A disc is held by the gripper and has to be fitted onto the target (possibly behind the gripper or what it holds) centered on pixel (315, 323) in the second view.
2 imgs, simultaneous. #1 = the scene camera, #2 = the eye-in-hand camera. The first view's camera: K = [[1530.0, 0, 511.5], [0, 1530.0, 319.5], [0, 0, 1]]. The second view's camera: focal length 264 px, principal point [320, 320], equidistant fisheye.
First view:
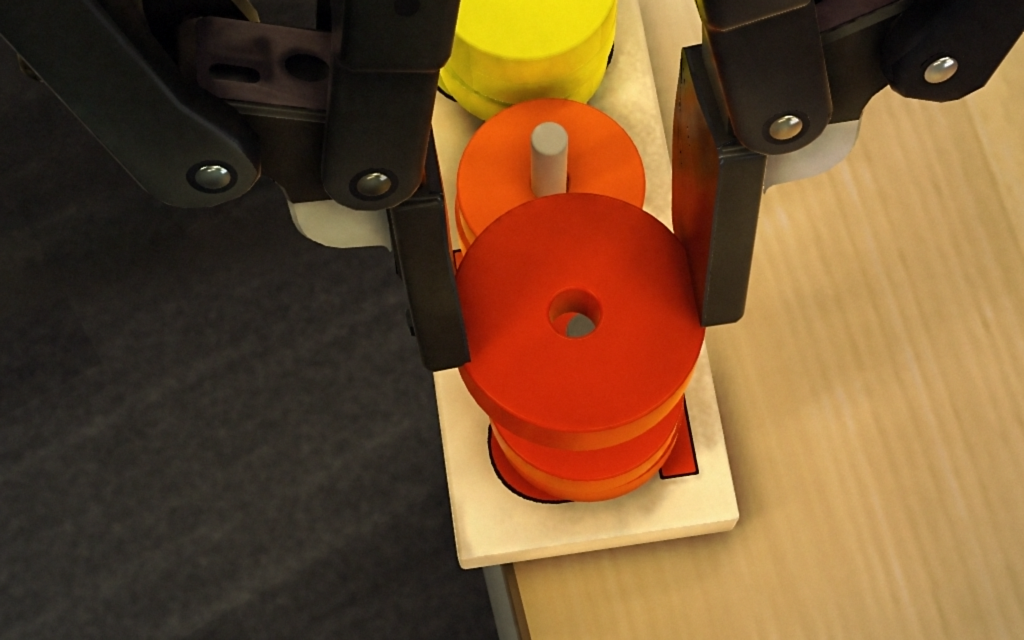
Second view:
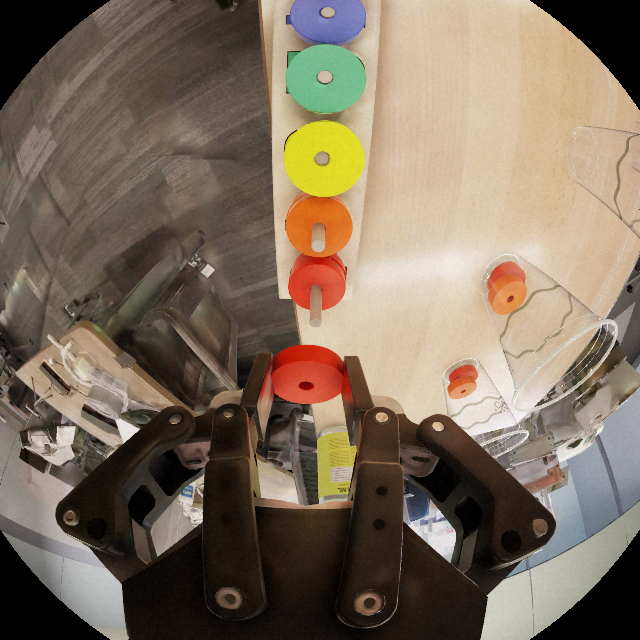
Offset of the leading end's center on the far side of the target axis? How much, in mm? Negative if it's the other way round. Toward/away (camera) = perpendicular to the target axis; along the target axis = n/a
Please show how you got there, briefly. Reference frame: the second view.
The second view: leading end at [307, 368], target at [315, 323]
The first view: leading end at [575, 332], target at [586, 330]
Let g be the gap along the axis, d the offset away from the second view's camera, and s the offset to the right in the second view
s ≈ -3.8 mm
In the second view it looks 22.8 mm out along the axis: 0.69 g + 0.72 d + 0.01 s = 22.8
In the first view it looks -0.5 mm out along the axis: 0.33 g - 0.92 d + 0.24 s = -0.5
Solving: g = 24.4 mm, d = 8.3 mm
=> 8.3
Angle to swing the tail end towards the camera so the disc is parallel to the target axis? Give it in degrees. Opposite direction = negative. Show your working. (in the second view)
If it were straight, the disc would be seen about 53° from end-on
It's seen about 52° from end-on
Its tail end leans 53 - 52 = 1° nearer to the camera, so its leading end points further from the camera
=> -1
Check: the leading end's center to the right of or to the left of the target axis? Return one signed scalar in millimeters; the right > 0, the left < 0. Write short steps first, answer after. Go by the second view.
Leading end at [307, 368], target at [315, 323]
Gap along the axis ≈ 24.5 mm
Pushed straight on, it lands at [308, 333]
Its miss has a component of 6.9 px to the left
Scale that way ≈ 1.8 px/mm
Offset = 6.9 / 1.8 = 3.8 mm
=> -3.8
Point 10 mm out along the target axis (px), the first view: [588, 310]
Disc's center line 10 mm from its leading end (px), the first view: [577, 308]
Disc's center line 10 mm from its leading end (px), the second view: [307, 385]
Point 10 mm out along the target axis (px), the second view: [315, 336]
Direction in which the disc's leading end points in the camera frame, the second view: [-0.02, -0.67, 0.75]
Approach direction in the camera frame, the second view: [-0.01, -0.68, 0.73]
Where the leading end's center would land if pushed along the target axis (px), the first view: [572, 380]
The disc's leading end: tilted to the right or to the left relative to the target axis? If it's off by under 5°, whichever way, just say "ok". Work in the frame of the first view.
ok
